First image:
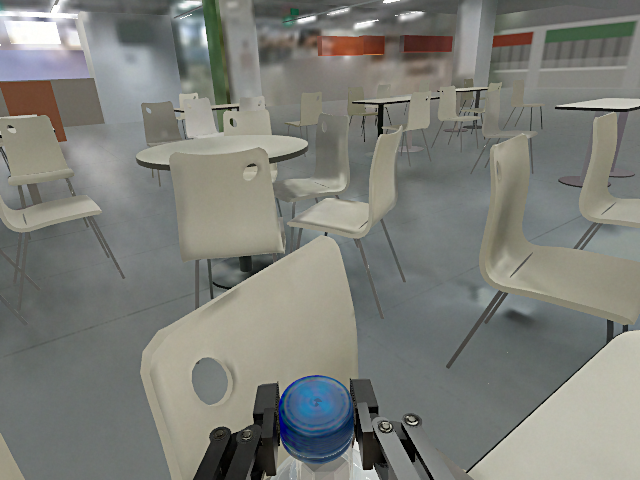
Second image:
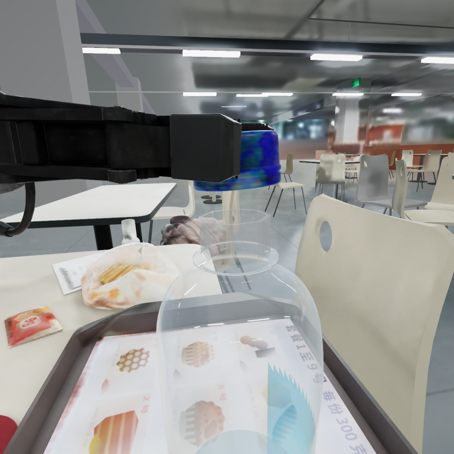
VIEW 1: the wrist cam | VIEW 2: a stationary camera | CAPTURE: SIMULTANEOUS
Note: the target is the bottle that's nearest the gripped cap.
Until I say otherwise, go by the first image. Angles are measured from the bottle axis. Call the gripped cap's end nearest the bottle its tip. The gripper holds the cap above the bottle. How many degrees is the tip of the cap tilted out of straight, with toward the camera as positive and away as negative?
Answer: -3°
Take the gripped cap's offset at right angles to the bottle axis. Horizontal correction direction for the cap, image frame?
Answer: right
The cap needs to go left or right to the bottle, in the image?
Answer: Right
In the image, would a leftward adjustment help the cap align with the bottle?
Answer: No
